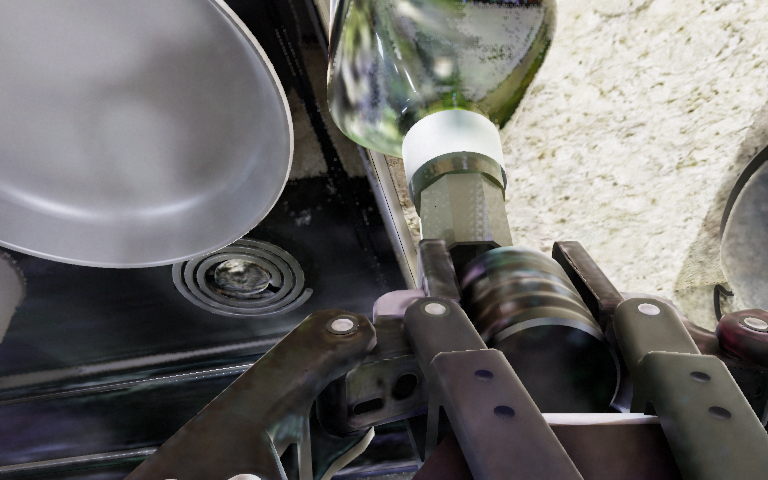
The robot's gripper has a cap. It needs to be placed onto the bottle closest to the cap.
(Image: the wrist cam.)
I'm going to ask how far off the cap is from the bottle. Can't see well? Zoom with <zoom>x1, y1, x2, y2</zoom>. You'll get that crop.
<zoom>250, 30, 700, 480</zoom>
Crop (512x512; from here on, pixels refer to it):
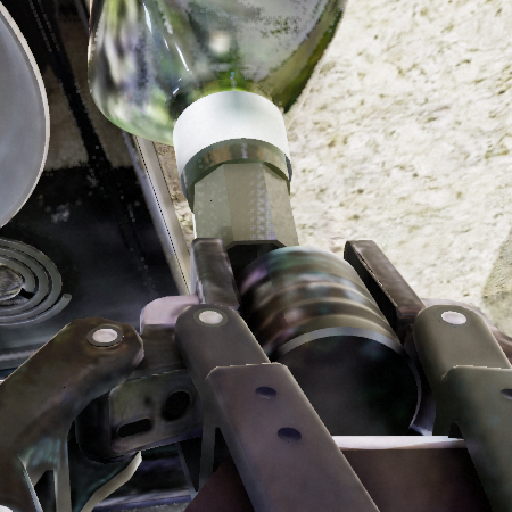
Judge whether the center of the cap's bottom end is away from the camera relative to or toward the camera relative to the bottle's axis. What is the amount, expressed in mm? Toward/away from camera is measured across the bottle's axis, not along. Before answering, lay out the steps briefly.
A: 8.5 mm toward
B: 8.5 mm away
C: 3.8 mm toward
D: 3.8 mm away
Leading end at [294, 310], bottle at [250, 271]
Gap along the axis ≈ 18.5 mm
Pushed straight on, it lands at [282, 244]
Its miss has a component of 21.5 px toward the camera
Scale that way ≈ 2.54 px/mm
Offset = 21.5 / 2.54 = 8.5 mm
Answer: A
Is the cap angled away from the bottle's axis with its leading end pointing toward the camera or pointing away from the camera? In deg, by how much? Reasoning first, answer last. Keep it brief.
If it were straight, the cap would be seen about 57° from end-on
It's seen about 31° from end-on
Its tail end leans 57 - 31 = 26° toward the camera, so its leading end points away from the camera
Answer: 26° away
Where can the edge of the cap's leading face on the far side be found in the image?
[307, 368]
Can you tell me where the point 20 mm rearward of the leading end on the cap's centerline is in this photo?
[315, 360]
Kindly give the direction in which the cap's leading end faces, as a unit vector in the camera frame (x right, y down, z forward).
[-0.02, -0.40, 0.92]
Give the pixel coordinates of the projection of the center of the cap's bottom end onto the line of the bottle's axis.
[260, 336]
